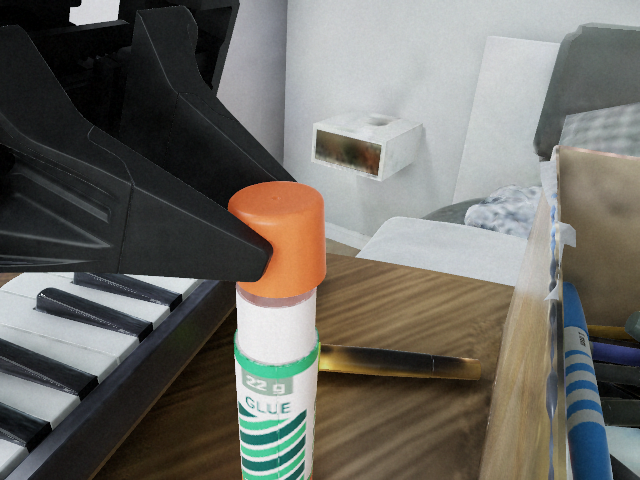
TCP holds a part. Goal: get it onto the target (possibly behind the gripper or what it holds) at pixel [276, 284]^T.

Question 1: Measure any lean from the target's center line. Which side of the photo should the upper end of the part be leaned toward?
The right.
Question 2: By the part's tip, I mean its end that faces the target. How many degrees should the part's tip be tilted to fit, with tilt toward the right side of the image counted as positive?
-3°
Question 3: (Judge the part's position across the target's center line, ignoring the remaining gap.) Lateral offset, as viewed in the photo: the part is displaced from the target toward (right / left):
Right
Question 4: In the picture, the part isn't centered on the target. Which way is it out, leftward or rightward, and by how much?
Rightward, 1.3 mm
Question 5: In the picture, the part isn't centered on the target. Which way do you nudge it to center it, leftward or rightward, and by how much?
Leftward, 1.3 mm
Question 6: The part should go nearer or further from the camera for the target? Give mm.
Nearer, 2.1 mm.
